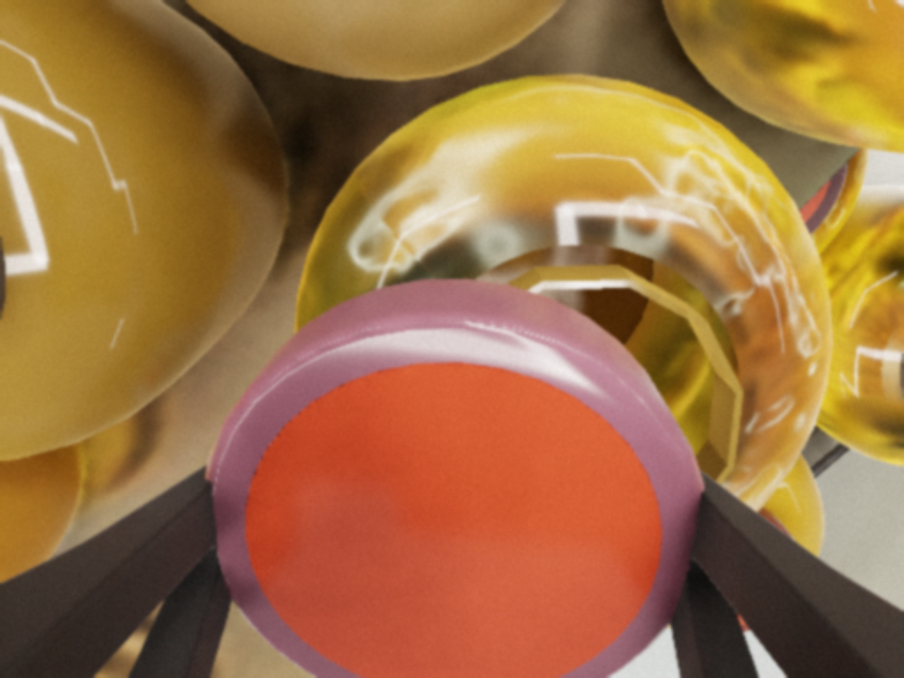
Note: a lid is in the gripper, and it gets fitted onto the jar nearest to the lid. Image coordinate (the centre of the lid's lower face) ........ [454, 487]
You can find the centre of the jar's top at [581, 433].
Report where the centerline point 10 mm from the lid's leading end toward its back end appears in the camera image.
[452, 527]
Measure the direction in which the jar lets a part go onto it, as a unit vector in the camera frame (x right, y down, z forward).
[0.02, -0.33, 0.94]
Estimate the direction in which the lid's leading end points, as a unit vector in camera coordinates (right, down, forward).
[0.04, -0.40, 0.92]
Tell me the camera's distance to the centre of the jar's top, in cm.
13.8 cm
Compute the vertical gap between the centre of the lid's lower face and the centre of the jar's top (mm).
22.2
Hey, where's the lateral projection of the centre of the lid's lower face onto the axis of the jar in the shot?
[602, 494]
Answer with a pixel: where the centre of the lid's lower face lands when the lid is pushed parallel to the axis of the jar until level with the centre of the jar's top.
[456, 427]
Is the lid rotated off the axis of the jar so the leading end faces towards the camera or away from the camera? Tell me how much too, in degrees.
4° towards
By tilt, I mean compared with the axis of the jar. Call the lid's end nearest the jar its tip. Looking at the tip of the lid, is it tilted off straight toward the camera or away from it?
Toward
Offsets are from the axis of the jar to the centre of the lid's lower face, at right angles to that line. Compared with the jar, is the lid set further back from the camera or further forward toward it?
Further forward
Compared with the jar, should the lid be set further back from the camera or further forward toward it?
Further back
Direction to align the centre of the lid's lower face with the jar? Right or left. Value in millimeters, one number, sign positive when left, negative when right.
-23.6
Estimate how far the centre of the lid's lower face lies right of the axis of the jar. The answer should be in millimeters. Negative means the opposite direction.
-23.6
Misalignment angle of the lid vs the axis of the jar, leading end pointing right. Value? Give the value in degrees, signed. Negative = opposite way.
2
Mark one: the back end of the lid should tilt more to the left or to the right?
right
